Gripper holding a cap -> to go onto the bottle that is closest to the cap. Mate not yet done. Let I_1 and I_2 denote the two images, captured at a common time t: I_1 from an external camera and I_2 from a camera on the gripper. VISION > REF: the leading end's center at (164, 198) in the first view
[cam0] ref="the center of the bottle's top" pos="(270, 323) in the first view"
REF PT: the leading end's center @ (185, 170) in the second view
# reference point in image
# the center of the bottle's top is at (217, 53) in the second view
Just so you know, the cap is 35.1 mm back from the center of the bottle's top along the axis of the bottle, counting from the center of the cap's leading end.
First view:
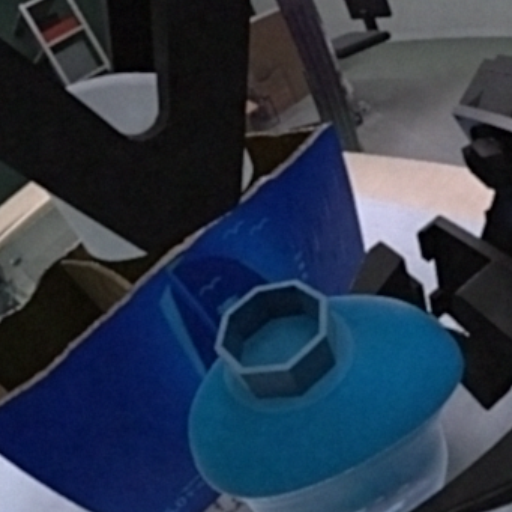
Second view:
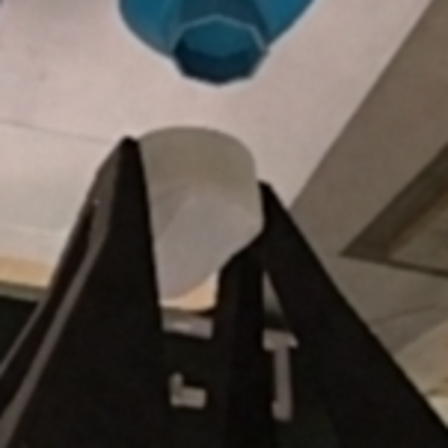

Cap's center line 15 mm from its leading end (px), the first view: (124, 121)
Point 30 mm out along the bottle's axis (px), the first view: (212, 210)
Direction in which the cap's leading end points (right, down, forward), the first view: [0.38, 0.73, 0.56]
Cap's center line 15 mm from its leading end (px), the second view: (185, 228)
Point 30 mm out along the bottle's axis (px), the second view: (214, 145)
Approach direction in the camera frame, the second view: [0.05, -0.70, 0.71]
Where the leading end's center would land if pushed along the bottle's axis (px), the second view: (193, 60)
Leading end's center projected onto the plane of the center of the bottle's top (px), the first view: (241, 328)
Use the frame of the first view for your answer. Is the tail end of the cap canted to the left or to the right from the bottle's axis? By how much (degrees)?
Right, 3 degrees
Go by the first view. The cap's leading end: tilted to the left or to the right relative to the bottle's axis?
Left
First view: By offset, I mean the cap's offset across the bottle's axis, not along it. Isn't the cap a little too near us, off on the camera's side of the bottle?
No
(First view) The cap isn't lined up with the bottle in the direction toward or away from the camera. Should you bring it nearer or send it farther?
Nearer
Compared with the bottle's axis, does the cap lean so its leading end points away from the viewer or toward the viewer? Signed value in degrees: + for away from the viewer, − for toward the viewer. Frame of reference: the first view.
2
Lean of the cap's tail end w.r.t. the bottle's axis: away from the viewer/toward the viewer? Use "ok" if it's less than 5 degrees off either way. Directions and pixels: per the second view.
ok
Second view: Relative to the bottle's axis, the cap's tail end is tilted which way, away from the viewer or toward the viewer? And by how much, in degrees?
Toward, 1 degree
